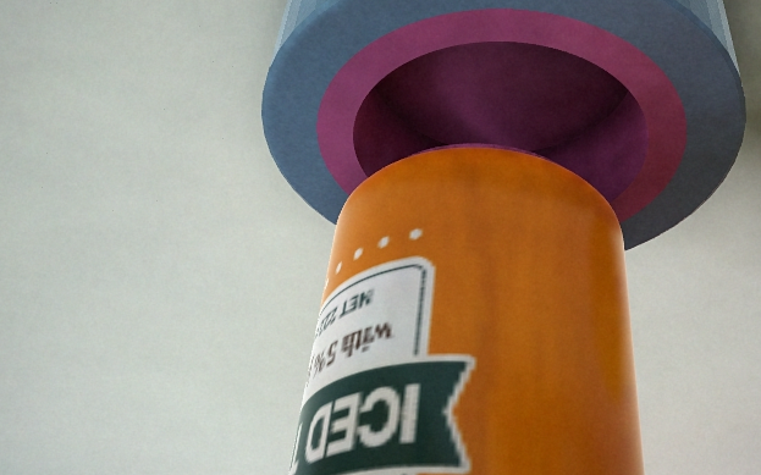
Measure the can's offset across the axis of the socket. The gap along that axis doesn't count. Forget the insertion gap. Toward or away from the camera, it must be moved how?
Toward the camera
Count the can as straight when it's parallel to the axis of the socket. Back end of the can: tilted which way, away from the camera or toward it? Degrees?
Toward the camera, 2°
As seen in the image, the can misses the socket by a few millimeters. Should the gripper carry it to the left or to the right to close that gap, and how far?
To the right, 3.5 mm
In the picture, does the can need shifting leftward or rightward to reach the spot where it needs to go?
It needs shifting rightward.
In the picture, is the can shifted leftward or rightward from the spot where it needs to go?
It's shifted leftward.
